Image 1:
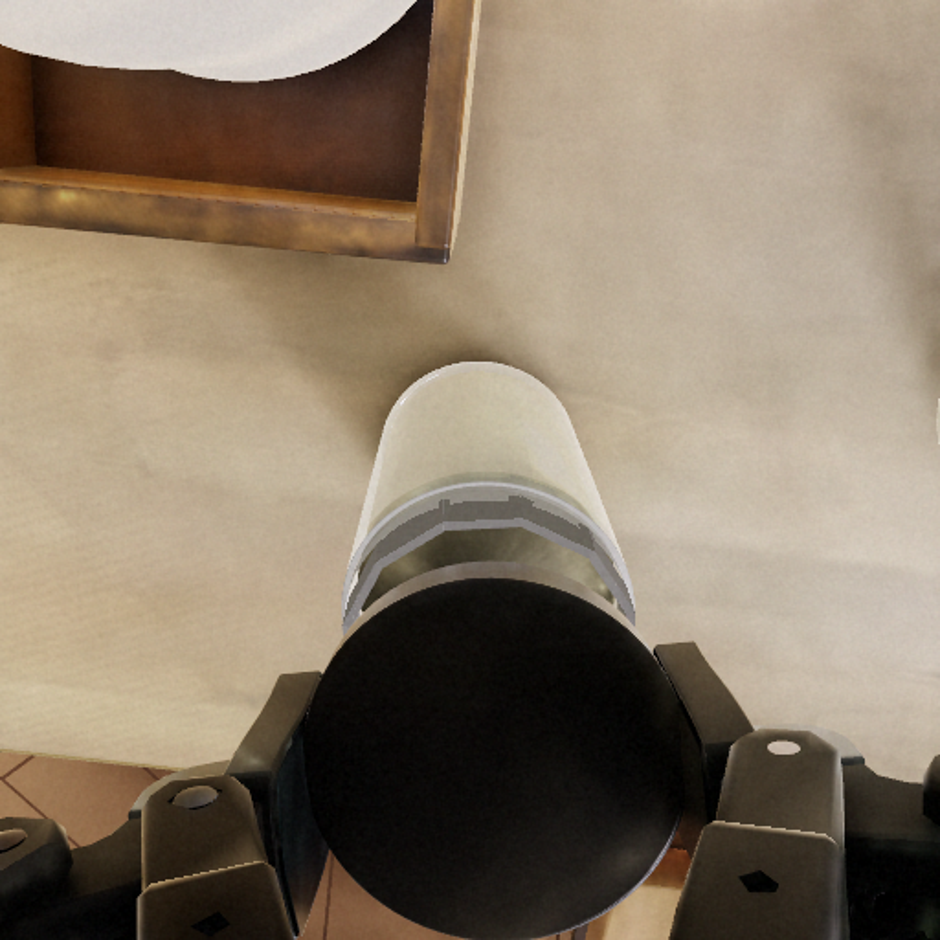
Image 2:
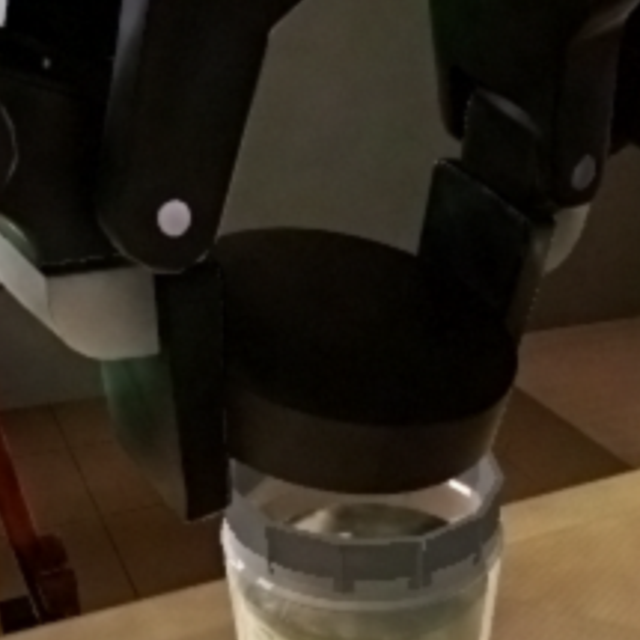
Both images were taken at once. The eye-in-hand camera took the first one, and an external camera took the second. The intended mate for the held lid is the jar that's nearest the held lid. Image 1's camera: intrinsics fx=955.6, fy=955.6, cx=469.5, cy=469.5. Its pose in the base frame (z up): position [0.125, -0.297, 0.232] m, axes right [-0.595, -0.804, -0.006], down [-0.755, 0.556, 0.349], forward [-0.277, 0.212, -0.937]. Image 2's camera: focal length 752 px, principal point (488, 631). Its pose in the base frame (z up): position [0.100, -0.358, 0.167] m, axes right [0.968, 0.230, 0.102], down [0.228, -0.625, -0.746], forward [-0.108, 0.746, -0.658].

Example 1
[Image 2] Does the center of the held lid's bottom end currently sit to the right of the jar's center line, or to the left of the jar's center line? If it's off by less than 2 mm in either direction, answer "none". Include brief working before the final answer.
Leading end at (340, 387), jar at (366, 464)
Gap along the axis ≈ 10.9 mm
Pushed straight on, it lands at (342, 448)
Its miss has a component of 24.0 px left
Scale that way ≈ 6.02 px/mm
Offset = 24.0 / 6.02 = 4.0 mm
So: Left
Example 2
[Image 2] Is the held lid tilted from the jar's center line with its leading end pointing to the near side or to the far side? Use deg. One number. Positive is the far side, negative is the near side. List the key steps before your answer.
If it were straight, the held lid would be seen about 66° from end-on
It's seen about 54° from end-on
Its back end leans 66 - 54 = 12° to the near side, so its leading end points to the far side
So: 12
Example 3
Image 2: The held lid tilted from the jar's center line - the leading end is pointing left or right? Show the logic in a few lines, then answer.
Leading end at (340, 387)
10 mm back along its center line: (348, 332)
If it were straight, that would be at (339, 324)
The difference has a component of 9.5 px right
At about 6.72 px/mm, that's 9.5 / 6.72 = 1.4 mm
Its back end leans asin(1.4 / 10) = 8° that way, so its leading end points left
So: Left
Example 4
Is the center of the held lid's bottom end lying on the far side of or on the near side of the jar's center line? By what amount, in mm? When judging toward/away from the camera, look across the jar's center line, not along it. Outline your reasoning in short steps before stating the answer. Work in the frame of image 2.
Image 2: leading end at (340, 387), jar at (366, 464)
Image 1: leading end at (494, 730), jar at (489, 653)
Let g be the gap along the axis, d the offset away from image 2's camera, and s the offset to the right in image 2
s ≈ -4.0 mm
In image 2 it looks 12.0 mm out along the axis: 0.87 g + 0.49 d + 0.01 s = 12.0
In image 1 it looks 0.4 mm across the axis (right is positive): -0.56 d - 0.83 s = 0.4
Solving: g = 10.9 mm, d = 5.2 mm
So: 5.2 mm to the far side
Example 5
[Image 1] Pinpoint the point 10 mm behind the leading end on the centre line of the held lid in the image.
(494, 758)
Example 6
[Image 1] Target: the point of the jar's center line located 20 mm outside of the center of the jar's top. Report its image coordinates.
(491, 731)
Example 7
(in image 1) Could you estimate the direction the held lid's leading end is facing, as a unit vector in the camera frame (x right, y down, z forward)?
[0.02, -0.11, 0.99]
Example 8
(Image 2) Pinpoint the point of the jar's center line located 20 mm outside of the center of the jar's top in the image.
(366, 344)
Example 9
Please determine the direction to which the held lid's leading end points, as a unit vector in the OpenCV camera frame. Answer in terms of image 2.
[-0.27, 0.59, 0.76]
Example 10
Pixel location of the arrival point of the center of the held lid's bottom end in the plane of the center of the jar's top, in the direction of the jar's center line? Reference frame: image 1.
(492, 689)
